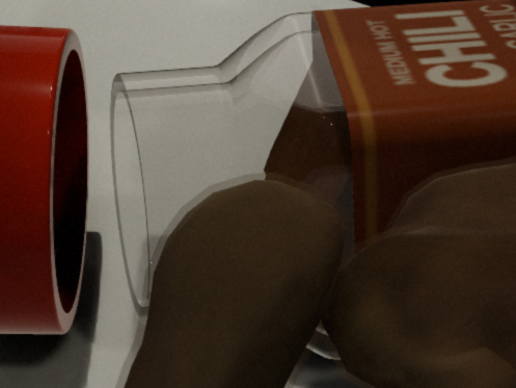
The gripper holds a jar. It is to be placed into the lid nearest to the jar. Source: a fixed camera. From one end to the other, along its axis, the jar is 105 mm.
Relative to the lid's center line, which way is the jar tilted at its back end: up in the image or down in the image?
Up
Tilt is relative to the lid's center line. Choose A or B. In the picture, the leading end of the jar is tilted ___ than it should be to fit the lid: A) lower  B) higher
A
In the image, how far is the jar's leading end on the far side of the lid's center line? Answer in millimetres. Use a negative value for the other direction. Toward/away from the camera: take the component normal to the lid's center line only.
+3.3
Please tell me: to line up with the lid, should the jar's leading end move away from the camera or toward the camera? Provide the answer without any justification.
Toward
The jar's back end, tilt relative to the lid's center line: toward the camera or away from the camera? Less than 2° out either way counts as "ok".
Toward
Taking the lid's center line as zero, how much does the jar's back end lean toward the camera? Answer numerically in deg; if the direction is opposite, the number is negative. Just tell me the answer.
+3
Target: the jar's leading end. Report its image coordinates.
x=130, y=198
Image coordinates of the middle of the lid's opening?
x=71, y=180
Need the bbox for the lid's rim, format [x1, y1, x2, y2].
[51, 48, 85, 311]
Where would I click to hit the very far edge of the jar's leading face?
x=143, y=197
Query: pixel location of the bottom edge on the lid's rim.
x=66, y=312
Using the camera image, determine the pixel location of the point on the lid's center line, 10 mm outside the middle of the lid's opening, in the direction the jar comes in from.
x=141, y=182
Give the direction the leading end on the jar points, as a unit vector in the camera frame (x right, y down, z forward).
[-0.98, 0.10, -0.16]
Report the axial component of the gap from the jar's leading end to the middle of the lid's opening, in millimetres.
8.3
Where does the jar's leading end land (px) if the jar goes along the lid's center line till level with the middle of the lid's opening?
x=73, y=197
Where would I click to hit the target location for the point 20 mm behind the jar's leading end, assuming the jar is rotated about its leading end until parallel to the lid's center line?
x=262, y=201
